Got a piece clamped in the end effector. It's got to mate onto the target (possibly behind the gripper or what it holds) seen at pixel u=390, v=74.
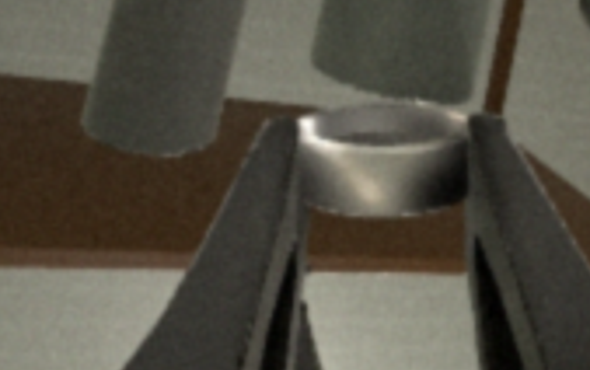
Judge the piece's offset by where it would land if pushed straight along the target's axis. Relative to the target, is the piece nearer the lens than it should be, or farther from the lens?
Nearer
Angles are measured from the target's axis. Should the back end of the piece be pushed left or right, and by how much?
Left, 13.1°
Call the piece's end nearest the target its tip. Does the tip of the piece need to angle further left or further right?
Further right
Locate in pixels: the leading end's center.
(383, 123)
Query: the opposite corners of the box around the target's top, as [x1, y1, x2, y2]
[308, 48, 472, 105]
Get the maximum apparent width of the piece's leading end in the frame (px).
183
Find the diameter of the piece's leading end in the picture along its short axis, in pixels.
48
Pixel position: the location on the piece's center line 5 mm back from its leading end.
(383, 160)
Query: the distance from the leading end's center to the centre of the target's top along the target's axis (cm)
0.5
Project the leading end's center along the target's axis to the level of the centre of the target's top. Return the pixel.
(390, 87)
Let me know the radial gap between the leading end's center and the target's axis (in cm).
0.7
